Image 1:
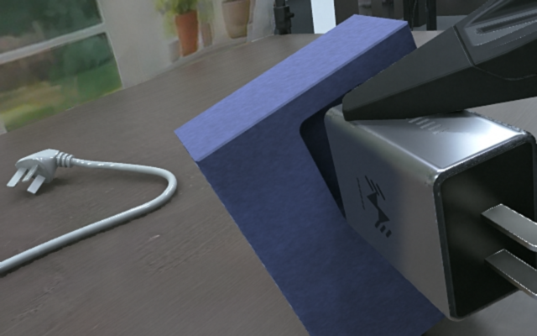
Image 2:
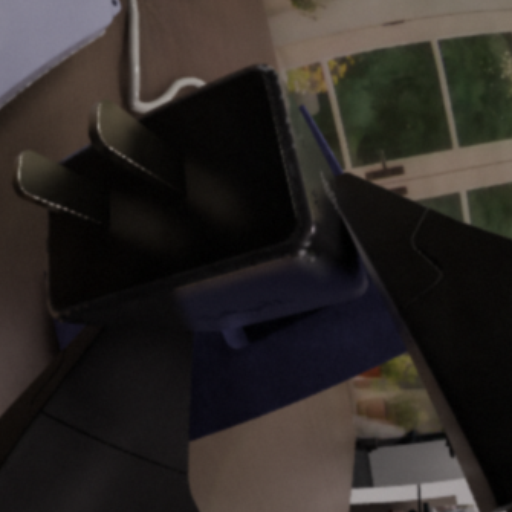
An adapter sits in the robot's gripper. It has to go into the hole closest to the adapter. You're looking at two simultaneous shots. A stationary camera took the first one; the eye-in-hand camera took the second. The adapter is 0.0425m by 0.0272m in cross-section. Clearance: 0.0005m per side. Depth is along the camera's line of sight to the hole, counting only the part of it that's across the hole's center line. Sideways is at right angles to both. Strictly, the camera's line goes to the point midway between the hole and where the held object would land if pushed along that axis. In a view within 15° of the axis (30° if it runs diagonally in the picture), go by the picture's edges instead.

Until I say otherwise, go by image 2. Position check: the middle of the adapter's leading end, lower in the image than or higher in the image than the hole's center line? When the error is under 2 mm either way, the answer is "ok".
Higher
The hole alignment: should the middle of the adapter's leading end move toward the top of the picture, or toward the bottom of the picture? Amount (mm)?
2.9 mm down
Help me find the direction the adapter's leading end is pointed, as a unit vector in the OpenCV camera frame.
[0.27, 0.21, 0.94]
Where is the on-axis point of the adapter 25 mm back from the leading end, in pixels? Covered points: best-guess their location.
(230, 240)
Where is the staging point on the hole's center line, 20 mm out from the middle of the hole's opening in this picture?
(250, 264)
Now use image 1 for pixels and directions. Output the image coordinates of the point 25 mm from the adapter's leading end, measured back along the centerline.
(420, 188)
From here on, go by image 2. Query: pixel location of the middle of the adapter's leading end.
(274, 263)
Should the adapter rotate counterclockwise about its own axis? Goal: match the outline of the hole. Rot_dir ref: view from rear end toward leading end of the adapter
Yes
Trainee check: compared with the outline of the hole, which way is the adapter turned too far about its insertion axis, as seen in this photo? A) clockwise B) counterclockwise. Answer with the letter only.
A
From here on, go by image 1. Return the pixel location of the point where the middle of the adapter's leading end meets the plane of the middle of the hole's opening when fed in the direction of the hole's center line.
(353, 145)
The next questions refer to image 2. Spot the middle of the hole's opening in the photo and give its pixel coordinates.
(276, 276)
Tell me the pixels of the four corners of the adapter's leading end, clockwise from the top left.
(194, 236), (343, 188), (371, 294), (210, 333)
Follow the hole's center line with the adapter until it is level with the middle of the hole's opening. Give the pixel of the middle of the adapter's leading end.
(289, 270)
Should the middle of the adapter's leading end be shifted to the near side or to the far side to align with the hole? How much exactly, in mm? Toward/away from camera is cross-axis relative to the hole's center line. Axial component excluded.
2.7 mm to the far side
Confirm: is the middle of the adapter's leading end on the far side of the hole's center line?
No
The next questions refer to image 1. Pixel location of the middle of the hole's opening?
(357, 155)
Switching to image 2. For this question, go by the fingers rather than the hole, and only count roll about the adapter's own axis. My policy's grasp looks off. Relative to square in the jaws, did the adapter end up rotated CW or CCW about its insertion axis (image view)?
CW
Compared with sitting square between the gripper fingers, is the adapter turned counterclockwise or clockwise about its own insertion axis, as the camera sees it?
Clockwise
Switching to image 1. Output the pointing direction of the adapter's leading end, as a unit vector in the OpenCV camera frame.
[-0.34, -0.35, 0.87]
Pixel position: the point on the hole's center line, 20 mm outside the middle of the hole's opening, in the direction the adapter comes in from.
(389, 175)
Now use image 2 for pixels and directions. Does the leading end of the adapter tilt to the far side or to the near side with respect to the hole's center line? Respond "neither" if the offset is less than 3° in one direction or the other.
neither
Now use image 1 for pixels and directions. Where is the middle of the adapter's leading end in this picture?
(373, 157)
